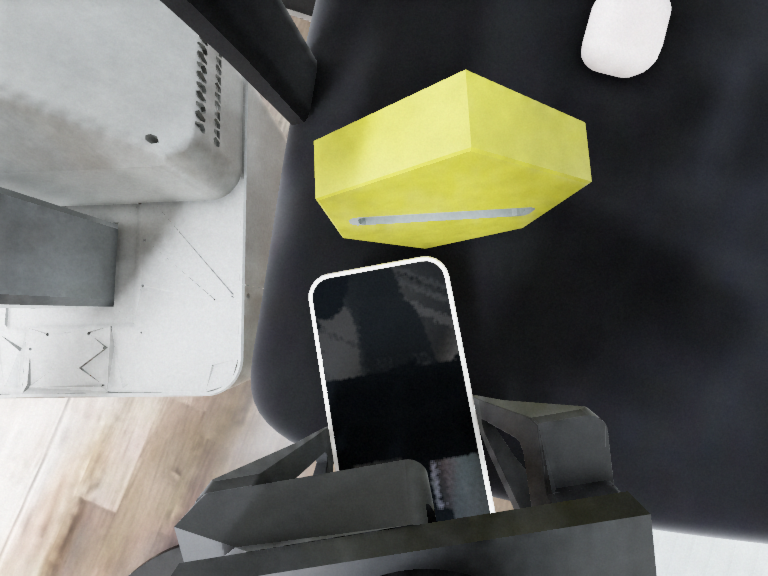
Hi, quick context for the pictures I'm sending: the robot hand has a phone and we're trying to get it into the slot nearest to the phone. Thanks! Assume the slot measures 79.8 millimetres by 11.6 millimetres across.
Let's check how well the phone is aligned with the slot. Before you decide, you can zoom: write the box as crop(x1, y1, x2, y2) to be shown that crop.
crop(240, 160, 630, 550)
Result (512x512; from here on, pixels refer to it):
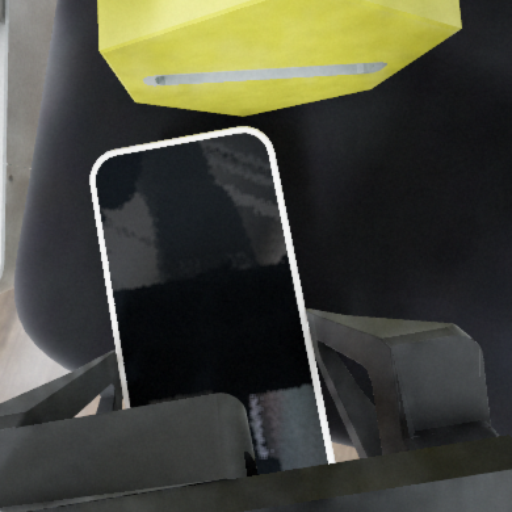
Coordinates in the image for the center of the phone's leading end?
(176, 138)
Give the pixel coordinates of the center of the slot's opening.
(262, 74)
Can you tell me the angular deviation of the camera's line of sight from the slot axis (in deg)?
73°
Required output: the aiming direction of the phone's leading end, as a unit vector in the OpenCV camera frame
[-0.17, -0.98, 0.08]
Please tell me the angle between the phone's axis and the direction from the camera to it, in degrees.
81°
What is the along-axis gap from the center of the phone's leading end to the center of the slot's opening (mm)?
18.3 mm
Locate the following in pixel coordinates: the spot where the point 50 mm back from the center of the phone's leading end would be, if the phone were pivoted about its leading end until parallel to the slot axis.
(182, 256)
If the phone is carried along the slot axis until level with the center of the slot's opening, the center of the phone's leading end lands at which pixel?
(174, 97)
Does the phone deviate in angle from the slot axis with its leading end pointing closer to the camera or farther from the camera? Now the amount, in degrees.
Closer, 1°
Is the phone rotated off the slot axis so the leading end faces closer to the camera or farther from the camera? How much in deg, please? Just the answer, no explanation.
Closer, 1°
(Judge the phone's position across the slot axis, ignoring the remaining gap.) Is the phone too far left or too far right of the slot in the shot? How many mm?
Left, 35.5 mm
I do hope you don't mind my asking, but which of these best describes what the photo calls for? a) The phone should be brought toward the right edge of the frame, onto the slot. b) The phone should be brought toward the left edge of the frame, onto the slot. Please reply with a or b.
a
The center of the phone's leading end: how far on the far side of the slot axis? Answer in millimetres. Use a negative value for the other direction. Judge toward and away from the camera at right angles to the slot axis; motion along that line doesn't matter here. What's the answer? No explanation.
23.0
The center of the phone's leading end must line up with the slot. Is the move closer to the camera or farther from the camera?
Closer
